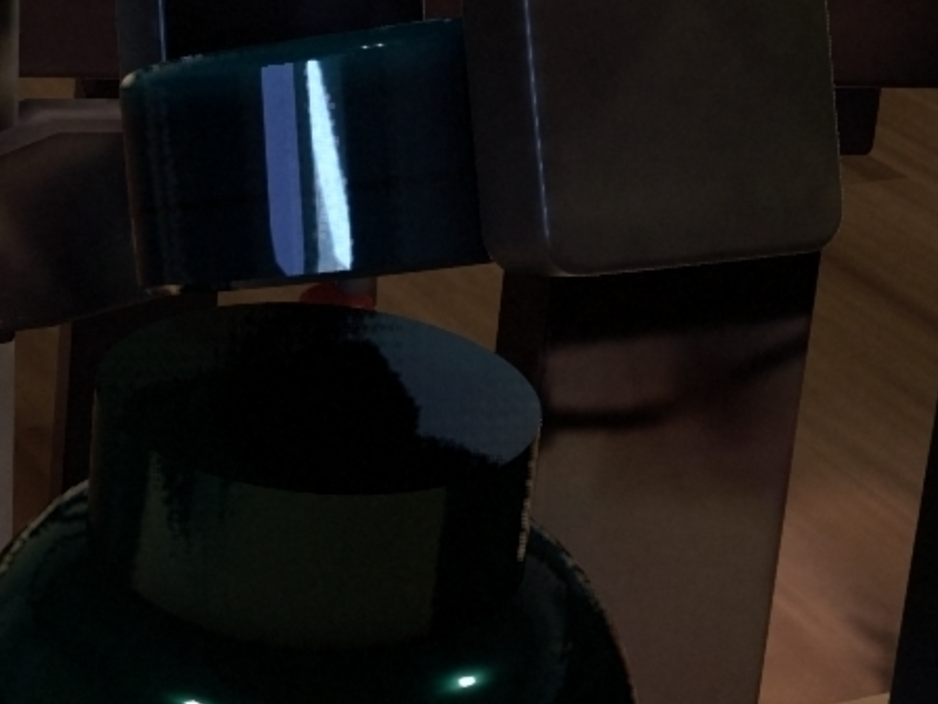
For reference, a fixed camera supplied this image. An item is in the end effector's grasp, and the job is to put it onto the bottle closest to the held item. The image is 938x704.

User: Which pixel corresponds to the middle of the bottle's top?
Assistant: (319, 391)
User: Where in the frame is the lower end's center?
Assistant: (449, 255)
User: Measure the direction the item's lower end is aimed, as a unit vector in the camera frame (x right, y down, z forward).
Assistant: [0.12, 0.99, -0.06]
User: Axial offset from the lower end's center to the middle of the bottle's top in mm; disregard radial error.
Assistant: 14.1 mm
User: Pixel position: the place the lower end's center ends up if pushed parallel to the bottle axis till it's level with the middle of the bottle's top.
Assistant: (429, 455)
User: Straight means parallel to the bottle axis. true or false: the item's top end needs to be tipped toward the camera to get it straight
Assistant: true
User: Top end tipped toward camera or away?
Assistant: away
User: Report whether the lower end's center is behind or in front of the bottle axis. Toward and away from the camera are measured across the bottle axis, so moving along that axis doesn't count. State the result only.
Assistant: in front
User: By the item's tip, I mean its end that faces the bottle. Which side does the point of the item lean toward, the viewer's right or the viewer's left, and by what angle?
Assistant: The viewer's right, 12.3°
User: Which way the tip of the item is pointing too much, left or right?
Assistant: It points too much to the right.
